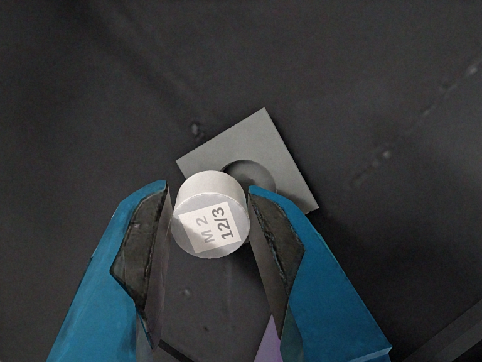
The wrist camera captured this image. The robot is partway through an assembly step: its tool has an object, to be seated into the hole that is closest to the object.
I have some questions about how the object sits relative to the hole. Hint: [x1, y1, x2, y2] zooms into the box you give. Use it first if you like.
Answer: [130, 80, 300, 250]
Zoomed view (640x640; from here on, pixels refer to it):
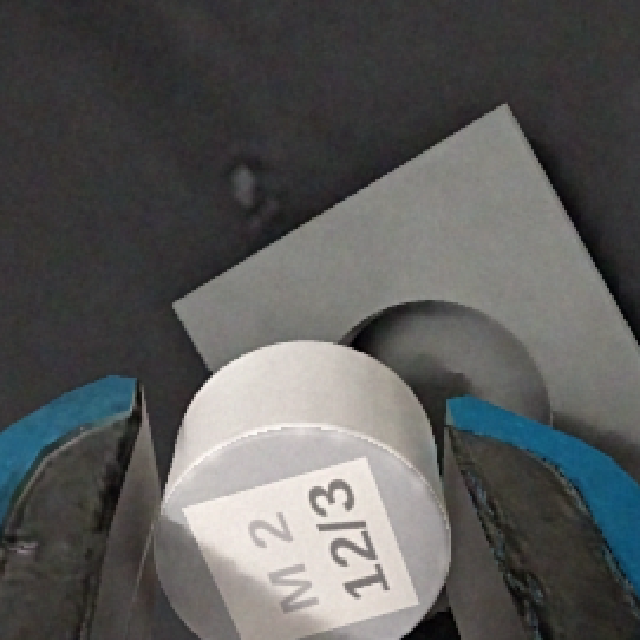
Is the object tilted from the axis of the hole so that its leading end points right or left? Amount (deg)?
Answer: left, 13.5 degrees
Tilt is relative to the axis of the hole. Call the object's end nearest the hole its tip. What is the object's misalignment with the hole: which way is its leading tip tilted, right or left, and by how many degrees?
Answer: Left, 13.5 degrees
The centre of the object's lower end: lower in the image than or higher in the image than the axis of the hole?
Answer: lower
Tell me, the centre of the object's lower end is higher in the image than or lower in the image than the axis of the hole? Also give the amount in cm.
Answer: lower, 0.3 cm
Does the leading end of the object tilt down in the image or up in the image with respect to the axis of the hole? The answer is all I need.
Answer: up
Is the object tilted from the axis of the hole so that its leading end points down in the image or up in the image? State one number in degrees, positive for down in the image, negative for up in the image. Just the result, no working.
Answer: -16.0
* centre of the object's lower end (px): [307, 460]
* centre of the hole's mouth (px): [429, 422]
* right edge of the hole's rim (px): [552, 425]
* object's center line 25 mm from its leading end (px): [305, 549]
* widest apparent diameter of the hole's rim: 243 px
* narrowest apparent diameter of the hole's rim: 236 px
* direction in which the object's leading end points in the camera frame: [-0.10, -0.40, 0.91]
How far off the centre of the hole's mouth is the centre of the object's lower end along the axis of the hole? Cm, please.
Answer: Unclear when looking along the axis: probably 1.6 to 3.3 cm. A look from the side would settle it.
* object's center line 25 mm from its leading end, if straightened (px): [258, 501]
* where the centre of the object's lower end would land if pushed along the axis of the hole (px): [334, 437]
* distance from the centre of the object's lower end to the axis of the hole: 1.8 cm
